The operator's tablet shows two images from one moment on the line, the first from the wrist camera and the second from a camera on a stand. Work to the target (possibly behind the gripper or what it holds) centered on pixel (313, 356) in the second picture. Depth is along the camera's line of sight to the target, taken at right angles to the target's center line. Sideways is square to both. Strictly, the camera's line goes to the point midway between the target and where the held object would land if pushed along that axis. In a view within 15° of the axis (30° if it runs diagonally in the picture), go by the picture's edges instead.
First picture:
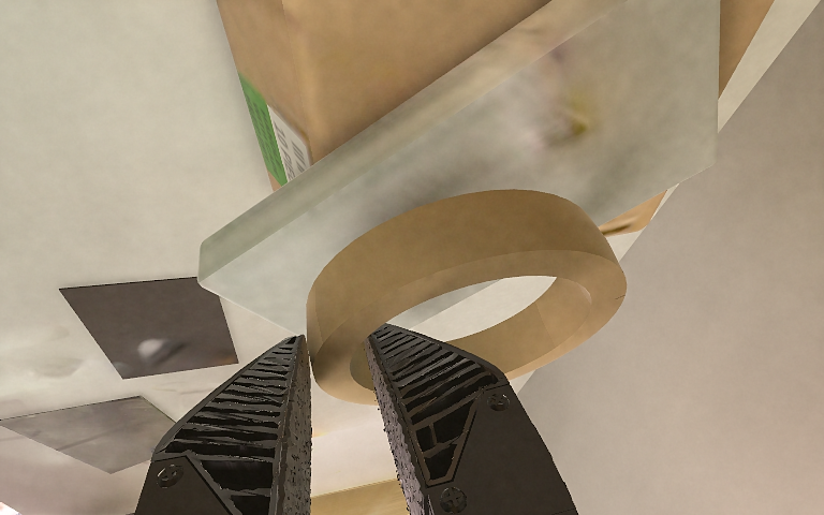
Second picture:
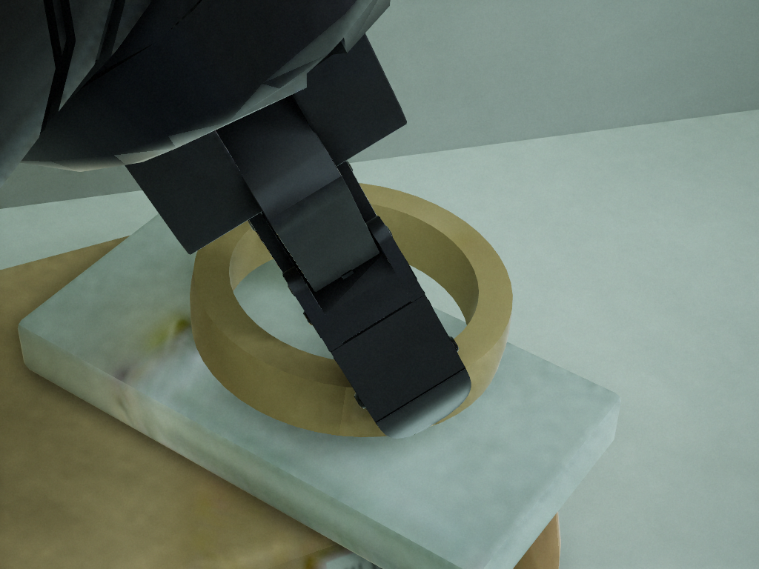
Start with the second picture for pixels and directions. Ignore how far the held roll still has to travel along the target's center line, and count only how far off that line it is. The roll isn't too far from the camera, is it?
No, it isn't.

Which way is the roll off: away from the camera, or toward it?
toward

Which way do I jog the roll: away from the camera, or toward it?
away

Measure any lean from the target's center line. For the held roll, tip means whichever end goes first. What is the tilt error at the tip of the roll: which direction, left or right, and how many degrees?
Left, 6°

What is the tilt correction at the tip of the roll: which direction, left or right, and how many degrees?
Right, 6°

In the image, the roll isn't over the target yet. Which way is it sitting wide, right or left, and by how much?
Right, 11 mm

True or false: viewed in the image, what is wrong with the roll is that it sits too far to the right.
True

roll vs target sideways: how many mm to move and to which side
11 mm, left
